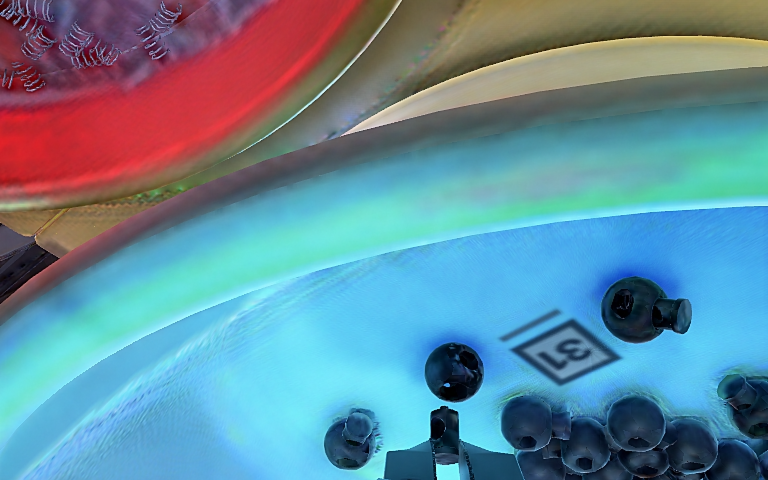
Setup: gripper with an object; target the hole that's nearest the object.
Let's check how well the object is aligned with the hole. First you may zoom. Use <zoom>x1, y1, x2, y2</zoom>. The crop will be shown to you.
<zoom>380, 320, 540, 480</zoom>
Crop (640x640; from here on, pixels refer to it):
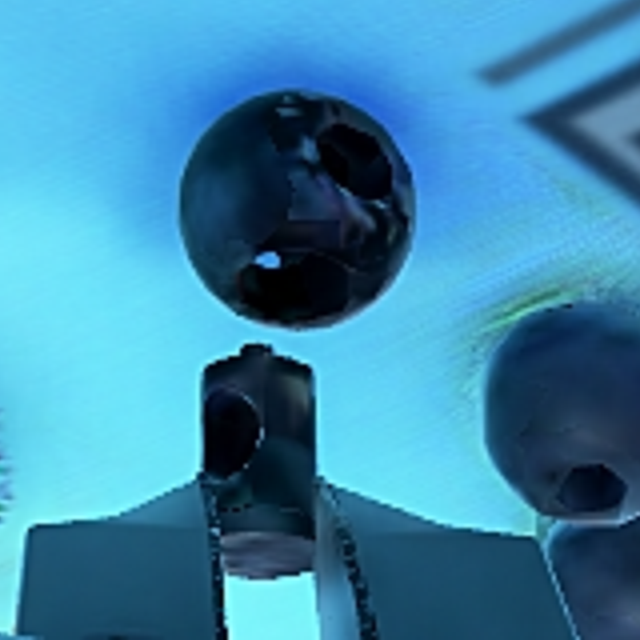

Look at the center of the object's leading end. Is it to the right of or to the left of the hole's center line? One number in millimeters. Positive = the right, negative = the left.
-2.7

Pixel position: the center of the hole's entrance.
[295, 286]

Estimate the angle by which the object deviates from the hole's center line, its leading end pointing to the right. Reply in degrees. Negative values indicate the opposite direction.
-2

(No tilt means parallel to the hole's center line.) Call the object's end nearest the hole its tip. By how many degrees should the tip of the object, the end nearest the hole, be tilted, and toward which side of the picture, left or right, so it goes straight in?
2° to the right

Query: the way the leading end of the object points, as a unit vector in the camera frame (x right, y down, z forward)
[0.03, -0.81, 0.58]

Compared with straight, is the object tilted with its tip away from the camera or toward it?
It's tilted with its tip toward the camera.

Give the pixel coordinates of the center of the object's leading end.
[257, 349]

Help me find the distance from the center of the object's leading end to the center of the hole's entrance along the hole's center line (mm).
7.5 mm

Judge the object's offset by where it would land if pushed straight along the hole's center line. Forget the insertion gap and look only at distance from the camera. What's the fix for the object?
Move it away from the camera.

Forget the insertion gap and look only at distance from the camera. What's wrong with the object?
Too close to the camera.

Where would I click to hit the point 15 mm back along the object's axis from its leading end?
[260, 551]

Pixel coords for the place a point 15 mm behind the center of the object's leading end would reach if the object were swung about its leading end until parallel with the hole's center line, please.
[253, 535]
